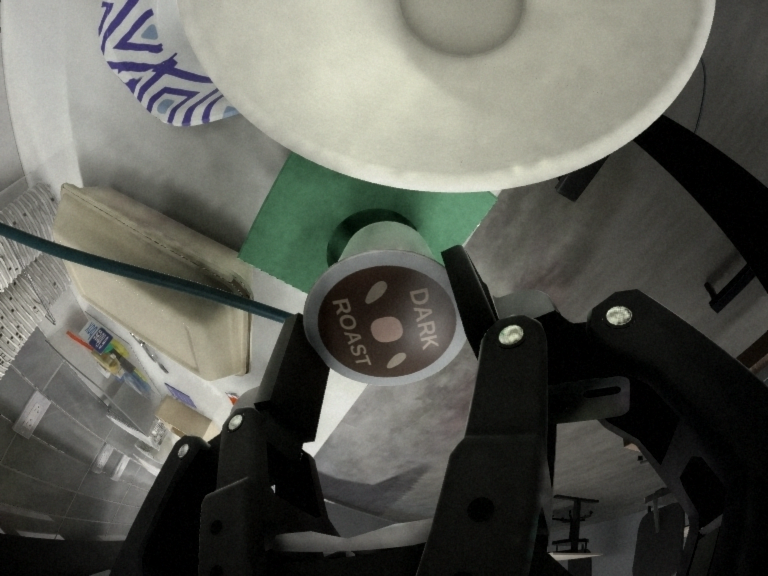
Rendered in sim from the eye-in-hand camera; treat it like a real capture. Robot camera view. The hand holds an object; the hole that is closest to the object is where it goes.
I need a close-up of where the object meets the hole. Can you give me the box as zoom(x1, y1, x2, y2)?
zoom(280, 120, 500, 340)
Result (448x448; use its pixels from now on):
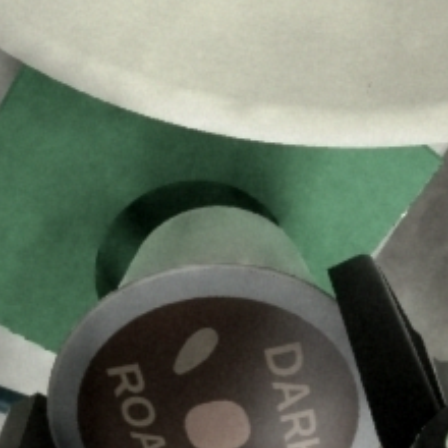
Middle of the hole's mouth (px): [193, 276]
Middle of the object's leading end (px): [217, 291]
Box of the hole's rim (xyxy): [94, 180, 291, 361]
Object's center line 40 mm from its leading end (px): [216, 406]
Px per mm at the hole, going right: 4.7
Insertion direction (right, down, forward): [-0.09, -0.50, 0.86]
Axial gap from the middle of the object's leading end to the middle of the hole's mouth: 8.3 mm
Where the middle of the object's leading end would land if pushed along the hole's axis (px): [213, 274]
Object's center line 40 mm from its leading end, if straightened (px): [244, 403]
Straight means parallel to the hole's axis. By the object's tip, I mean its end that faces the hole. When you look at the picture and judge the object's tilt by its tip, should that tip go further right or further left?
The tip should go further left.
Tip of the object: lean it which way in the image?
Left
